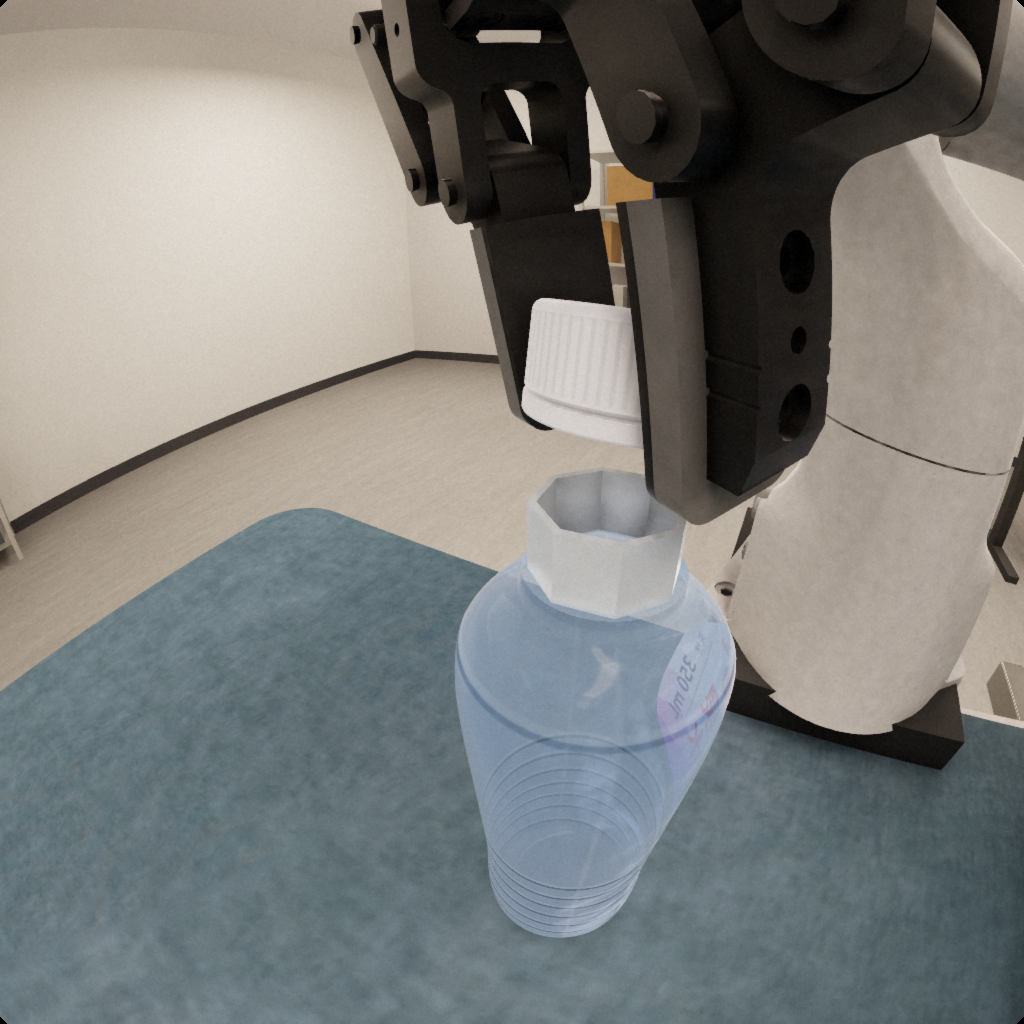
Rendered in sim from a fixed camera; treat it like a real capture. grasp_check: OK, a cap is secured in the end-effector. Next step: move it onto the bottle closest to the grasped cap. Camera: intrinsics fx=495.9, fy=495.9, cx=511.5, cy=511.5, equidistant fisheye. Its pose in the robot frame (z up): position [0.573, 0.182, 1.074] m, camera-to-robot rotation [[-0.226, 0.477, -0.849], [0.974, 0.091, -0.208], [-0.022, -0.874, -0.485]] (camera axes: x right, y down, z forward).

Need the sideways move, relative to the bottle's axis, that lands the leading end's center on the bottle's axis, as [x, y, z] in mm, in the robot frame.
[1.8, -1.5, 0.0]

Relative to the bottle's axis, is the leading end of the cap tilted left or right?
Left

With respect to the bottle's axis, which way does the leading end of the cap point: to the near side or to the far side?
Near side

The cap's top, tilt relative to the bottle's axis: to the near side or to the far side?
Far side

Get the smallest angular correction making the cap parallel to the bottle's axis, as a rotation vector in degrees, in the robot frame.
[5, 5, 0]

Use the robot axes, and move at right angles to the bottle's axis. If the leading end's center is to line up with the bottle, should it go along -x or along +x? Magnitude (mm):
2 mm +x

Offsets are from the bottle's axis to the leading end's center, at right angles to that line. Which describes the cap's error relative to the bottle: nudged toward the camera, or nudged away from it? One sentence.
It's nudged away from the camera.

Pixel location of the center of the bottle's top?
[611, 501]

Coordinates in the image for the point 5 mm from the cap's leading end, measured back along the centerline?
[631, 387]

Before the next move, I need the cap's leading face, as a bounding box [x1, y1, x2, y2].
[521, 394, 730, 453]

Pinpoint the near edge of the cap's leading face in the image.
[627, 447]

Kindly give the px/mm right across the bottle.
6.1

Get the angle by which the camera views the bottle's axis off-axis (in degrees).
63

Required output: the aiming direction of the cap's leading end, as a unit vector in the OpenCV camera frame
[-0.08, 0.90, 0.42]

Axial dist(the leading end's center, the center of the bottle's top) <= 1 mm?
No

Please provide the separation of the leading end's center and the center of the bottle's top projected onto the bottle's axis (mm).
14

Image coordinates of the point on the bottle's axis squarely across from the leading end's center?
[616, 421]

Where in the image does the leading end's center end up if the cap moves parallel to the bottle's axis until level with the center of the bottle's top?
[620, 497]
